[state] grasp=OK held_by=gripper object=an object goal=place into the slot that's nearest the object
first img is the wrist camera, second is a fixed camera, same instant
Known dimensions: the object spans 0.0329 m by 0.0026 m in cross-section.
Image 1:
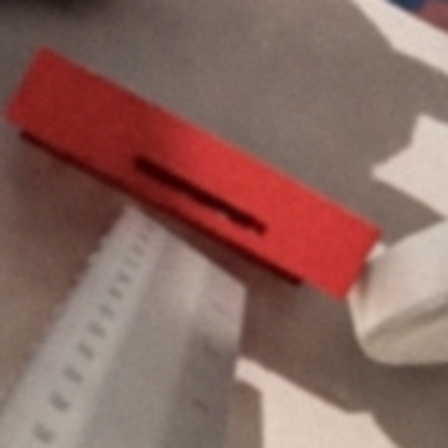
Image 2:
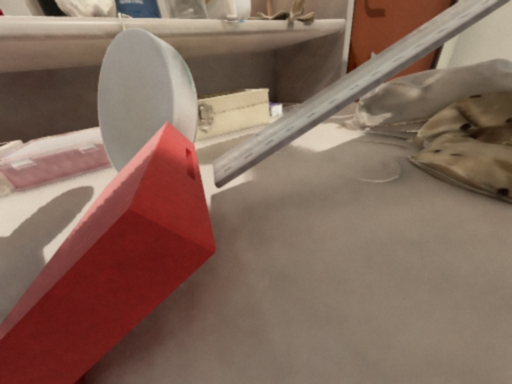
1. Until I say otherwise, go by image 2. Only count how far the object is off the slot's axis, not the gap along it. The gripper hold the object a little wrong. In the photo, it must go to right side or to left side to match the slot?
Left side
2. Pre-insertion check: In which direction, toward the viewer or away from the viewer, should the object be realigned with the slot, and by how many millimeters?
Toward the viewer, 6.0 mm
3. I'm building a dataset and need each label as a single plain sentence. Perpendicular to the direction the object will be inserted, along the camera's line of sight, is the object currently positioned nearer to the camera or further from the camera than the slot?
It is positioned further from the camera.
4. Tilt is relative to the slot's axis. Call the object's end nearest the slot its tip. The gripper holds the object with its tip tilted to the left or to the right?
The tip is tilted to the left.
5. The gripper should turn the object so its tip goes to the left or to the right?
So the tip goes to the right.
